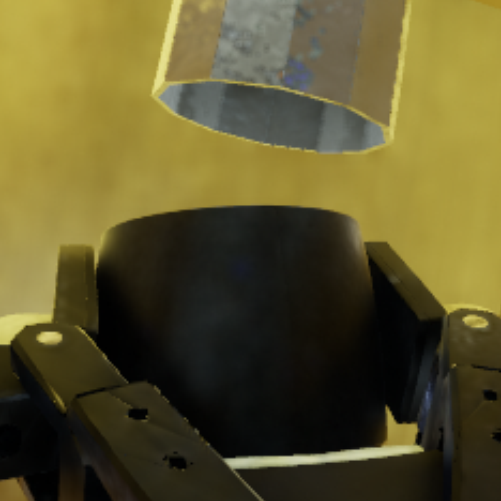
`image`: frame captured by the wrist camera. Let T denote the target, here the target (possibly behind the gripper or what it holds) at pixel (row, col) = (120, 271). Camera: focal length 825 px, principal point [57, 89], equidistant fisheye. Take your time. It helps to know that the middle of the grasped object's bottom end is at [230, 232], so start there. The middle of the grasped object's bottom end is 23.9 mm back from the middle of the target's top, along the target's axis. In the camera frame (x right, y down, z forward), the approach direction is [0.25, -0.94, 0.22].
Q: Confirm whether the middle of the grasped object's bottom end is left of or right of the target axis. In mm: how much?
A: 3 mm left
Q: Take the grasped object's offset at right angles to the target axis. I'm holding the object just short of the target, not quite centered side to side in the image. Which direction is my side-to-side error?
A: Leftward.
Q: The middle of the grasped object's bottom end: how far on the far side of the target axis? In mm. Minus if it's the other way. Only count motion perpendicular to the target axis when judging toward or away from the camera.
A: -1
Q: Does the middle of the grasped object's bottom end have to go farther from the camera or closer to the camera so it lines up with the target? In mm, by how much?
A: 1 mm farther
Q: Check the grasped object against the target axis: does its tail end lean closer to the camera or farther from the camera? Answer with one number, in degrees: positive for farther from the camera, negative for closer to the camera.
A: -5
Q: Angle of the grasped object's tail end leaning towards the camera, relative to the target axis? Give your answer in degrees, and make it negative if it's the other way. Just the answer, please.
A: +5
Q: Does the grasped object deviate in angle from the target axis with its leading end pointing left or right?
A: left
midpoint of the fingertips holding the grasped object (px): [219, 283]
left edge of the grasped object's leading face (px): [101, 236]
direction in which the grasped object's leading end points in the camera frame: [0.01, -0.94, 0.35]
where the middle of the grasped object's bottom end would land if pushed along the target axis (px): [255, 116]
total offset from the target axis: 4 mm
